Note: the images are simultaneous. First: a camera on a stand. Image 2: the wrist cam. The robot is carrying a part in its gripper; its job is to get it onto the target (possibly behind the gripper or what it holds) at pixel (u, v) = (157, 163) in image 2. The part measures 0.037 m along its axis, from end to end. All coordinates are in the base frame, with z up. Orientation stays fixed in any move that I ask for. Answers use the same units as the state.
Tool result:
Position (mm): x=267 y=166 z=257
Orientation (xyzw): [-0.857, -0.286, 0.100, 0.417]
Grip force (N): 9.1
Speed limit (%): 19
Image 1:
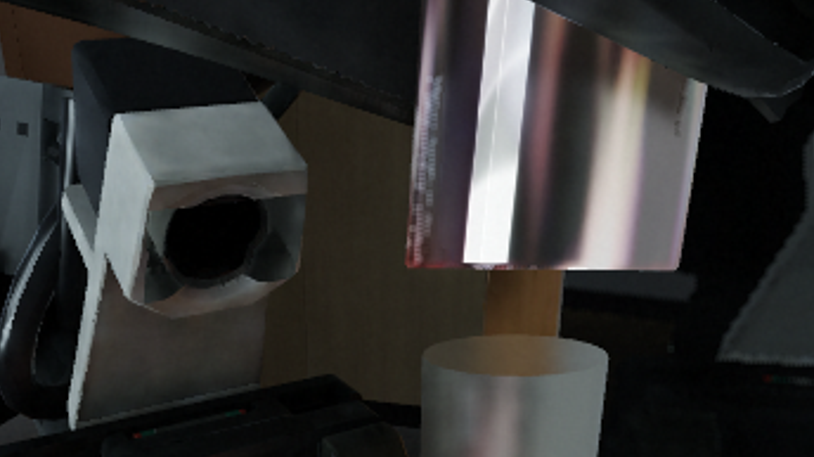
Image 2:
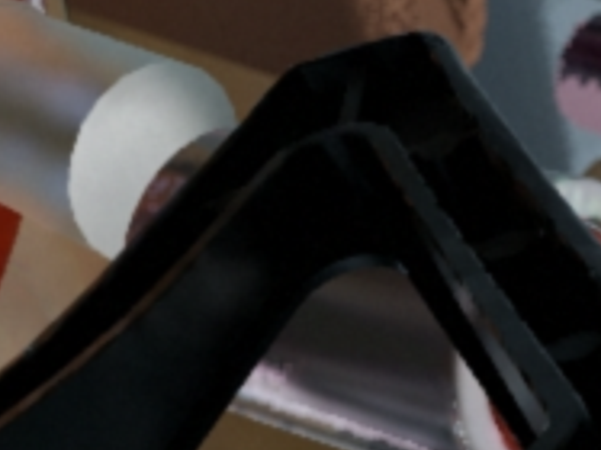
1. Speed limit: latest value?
19%

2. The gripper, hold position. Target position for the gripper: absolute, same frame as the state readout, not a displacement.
x=267 y=166 z=257
